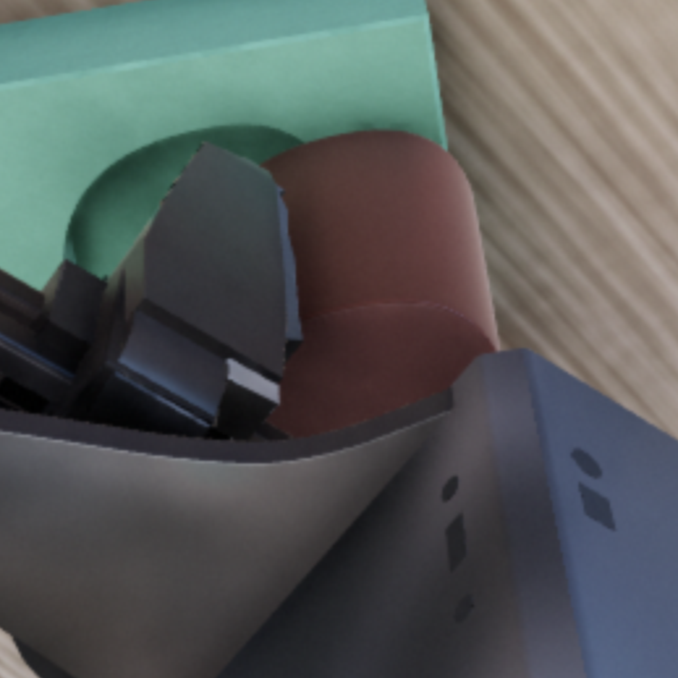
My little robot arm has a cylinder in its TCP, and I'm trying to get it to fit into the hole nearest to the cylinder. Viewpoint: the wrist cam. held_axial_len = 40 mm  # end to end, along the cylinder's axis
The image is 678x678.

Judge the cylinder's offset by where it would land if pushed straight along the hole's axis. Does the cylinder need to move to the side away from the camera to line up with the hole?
Yes
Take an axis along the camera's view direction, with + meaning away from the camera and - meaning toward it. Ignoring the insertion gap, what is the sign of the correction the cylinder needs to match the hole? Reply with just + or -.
+
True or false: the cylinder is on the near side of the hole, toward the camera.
True
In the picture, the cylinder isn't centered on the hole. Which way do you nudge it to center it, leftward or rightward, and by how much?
Leftward, 17.3 mm
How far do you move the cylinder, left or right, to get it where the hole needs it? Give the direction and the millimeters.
17.3 mm left
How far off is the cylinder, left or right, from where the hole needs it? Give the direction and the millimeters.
17.3 mm right
